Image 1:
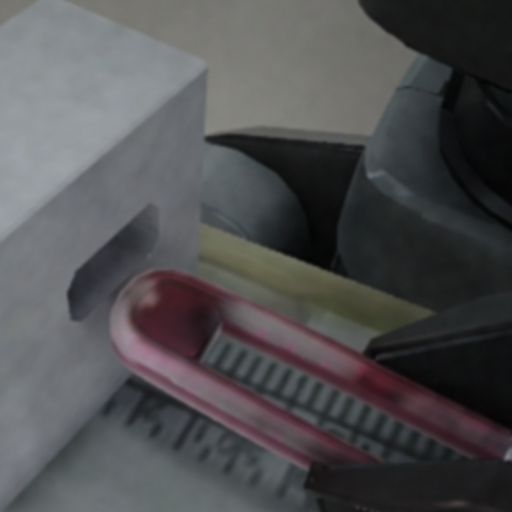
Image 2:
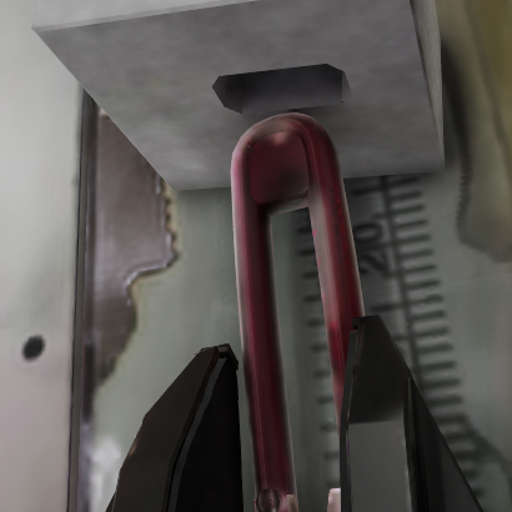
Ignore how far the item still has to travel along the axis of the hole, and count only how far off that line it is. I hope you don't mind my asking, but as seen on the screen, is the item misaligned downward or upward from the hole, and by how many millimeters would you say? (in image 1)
Downward, 4.8 mm
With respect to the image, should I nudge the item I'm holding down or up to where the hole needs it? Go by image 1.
up
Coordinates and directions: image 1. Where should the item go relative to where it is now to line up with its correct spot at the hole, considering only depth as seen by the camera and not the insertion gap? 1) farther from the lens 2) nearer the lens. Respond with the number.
2
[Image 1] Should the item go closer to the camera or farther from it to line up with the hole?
Closer
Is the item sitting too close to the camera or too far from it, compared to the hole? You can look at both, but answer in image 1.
Too far
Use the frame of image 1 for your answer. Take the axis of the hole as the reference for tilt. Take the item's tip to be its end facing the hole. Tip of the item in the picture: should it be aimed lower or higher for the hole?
higher
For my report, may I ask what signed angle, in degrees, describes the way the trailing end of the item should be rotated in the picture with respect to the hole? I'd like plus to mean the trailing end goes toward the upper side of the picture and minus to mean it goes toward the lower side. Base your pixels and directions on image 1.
-3°
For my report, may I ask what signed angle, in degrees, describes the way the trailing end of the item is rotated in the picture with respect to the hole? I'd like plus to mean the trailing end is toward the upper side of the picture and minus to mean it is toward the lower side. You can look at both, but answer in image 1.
+3°
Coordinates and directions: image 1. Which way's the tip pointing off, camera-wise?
Toward the camera.
